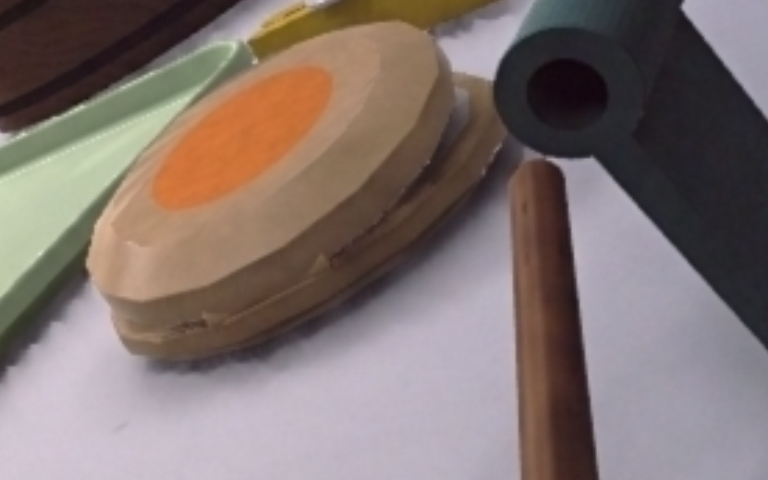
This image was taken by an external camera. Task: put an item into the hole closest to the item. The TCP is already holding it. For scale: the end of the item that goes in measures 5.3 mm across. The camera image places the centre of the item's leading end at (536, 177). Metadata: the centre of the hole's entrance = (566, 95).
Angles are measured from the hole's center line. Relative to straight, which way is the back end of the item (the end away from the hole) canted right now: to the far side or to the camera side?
Camera side
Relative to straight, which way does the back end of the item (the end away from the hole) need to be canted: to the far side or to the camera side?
Far side
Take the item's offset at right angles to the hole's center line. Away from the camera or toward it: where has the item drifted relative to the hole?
Away from it
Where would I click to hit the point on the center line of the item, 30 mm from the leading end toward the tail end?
(552, 380)
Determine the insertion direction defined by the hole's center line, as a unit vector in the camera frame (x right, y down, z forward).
[0.43, -0.57, 0.70]
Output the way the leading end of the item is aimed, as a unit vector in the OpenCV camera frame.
[0.19, -0.61, 0.77]
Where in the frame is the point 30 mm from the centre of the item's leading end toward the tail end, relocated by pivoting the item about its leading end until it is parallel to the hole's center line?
(452, 363)
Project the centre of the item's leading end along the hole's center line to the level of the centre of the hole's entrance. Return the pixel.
(556, 132)
